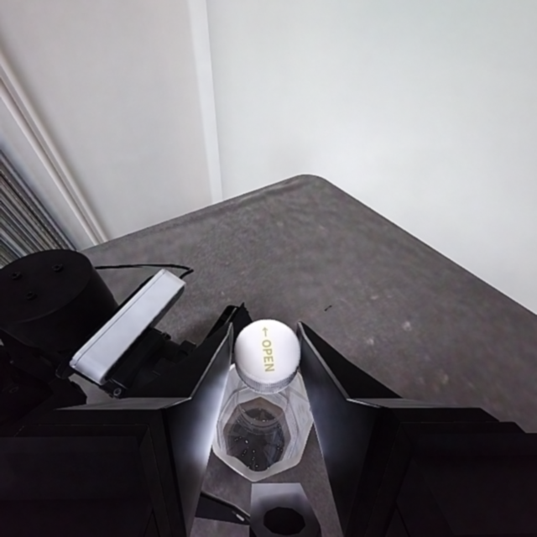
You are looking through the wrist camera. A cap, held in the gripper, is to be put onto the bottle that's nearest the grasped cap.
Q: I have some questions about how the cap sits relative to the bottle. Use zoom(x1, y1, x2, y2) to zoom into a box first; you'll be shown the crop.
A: zoom(200, 280, 380, 460)
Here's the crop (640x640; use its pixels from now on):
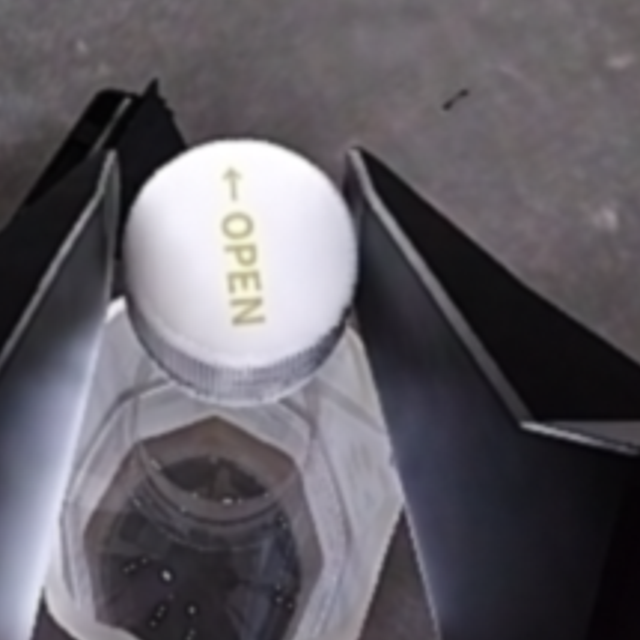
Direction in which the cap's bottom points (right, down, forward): [-0.04, 0.66, 0.75]

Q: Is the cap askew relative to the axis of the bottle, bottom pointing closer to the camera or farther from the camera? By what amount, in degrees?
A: Closer, 1 deg

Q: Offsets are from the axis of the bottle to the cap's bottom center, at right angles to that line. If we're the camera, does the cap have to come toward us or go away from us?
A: toward us

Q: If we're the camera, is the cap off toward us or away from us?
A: away from us
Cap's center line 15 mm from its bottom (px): x=242, y=242

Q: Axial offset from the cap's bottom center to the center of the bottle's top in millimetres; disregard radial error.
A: Hard to tell from nearly end-on: about 0 to 14 mm. A side view would help.
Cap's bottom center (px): x=237, y=288
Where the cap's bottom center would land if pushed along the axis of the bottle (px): x=236, y=295

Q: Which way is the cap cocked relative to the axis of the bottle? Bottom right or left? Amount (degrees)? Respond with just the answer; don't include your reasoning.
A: 0 deg
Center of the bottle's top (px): x=227, y=392
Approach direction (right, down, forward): [-0.05, 0.65, 0.76]
